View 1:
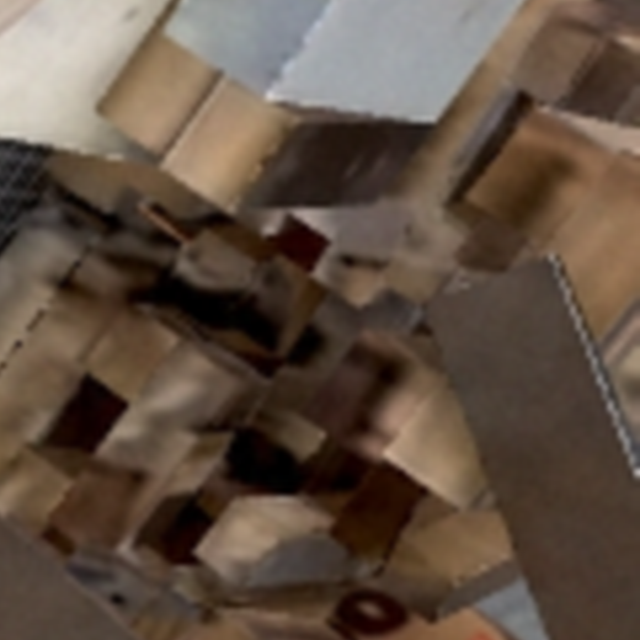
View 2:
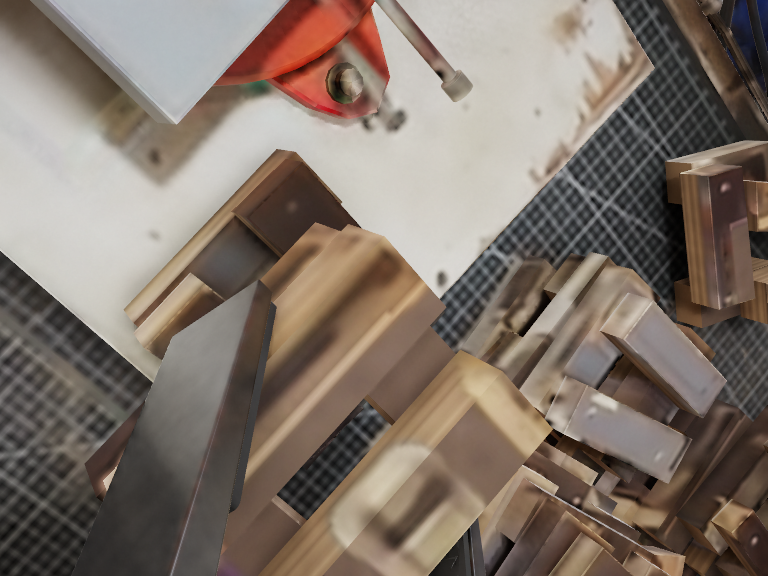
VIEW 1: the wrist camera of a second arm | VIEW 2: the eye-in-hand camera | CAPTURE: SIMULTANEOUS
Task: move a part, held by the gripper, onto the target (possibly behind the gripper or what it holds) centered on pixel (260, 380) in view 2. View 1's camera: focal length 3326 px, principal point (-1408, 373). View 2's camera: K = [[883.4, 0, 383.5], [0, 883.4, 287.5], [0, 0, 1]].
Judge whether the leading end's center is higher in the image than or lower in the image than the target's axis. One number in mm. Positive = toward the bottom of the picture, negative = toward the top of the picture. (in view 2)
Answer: 0
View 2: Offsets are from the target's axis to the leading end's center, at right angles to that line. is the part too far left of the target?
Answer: yes
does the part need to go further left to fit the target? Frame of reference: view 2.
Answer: no
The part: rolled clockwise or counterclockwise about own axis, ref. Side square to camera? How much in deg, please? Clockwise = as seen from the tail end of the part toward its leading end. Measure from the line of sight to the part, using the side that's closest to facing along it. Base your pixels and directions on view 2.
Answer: counterclockwise, 1°
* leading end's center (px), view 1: (477, 272)
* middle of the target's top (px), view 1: (335, 167)
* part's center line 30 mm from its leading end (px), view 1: (617, 363)
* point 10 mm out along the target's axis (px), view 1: (377, 195)
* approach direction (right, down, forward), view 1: [-0.50, -0.58, 0.64]
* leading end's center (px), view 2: (295, 423)
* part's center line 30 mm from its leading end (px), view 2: (347, 473)
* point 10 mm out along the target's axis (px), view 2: (272, 391)
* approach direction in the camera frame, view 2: [-0.42, -0.19, 0.89]
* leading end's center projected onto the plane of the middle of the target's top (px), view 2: (251, 380)
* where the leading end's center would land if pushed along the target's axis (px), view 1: (326, 173)
